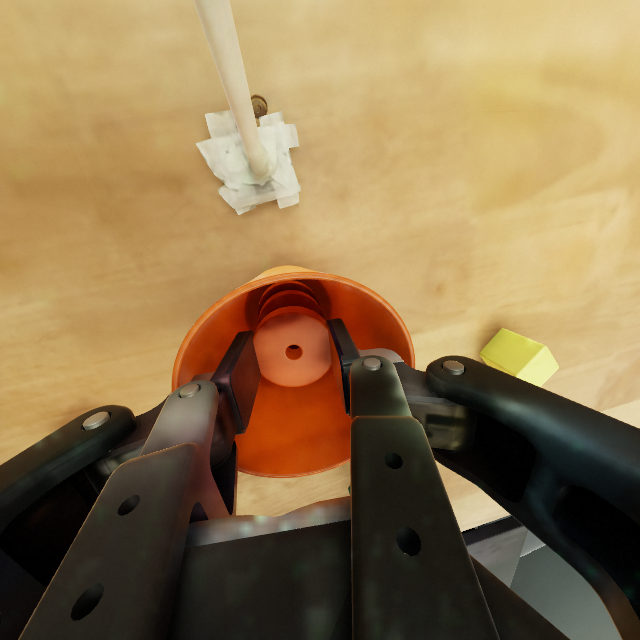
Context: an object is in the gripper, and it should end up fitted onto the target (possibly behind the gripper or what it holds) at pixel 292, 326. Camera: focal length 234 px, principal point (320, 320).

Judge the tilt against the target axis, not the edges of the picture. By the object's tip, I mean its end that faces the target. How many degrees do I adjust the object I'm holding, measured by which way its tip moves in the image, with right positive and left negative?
-6°

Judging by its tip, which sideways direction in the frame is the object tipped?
Right
